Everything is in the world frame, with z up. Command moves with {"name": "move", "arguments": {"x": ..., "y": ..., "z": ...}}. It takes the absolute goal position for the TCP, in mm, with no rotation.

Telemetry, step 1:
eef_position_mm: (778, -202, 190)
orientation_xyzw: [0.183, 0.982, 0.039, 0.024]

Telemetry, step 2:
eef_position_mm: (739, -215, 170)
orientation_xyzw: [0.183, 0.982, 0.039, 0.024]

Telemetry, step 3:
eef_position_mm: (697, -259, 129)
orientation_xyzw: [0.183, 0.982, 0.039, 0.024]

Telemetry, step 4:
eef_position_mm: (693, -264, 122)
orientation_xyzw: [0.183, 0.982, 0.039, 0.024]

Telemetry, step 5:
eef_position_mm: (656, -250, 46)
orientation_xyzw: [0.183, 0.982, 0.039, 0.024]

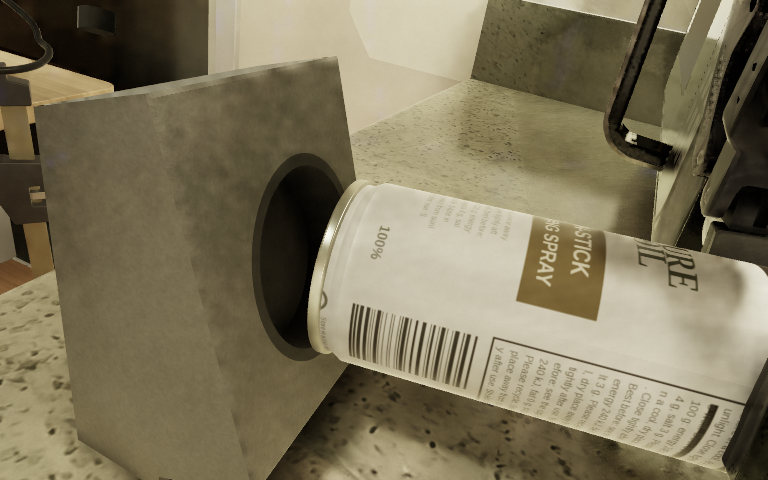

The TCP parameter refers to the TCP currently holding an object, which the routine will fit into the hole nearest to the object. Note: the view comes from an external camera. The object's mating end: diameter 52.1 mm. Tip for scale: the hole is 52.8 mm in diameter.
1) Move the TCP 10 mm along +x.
{"name": "move", "arguments": {"x": 666, "y": -250, "z": 46}}

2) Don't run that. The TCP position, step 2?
(739, -215, 170)
